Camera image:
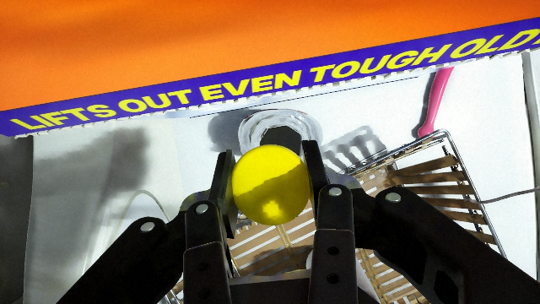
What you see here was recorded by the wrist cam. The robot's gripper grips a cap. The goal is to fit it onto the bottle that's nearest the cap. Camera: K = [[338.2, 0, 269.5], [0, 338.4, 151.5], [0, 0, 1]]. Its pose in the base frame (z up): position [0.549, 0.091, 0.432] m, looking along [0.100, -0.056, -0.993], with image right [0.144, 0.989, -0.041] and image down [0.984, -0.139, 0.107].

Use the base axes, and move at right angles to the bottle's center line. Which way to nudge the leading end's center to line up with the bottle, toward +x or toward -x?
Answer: -x
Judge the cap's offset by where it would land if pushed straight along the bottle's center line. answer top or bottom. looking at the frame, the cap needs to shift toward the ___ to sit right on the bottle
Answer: top
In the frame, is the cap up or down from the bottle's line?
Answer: It's down from the line in the frame.
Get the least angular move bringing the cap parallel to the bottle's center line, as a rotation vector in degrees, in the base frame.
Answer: [0, 6, 0]
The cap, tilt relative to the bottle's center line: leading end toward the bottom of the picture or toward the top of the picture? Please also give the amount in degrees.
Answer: down, 6°
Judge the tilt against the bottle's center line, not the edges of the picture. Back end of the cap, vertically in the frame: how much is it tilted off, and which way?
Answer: 6°, up
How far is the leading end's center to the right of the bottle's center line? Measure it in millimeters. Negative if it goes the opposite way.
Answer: -4.2
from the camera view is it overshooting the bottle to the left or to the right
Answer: to the left
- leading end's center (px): x=271, y=181
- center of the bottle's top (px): x=281, y=149
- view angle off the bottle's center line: 6°
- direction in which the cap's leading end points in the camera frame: [0.06, 0.00, 1.00]
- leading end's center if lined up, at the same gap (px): x=280, y=155
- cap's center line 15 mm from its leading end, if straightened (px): x=270, y=188
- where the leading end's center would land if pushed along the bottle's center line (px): x=273, y=171
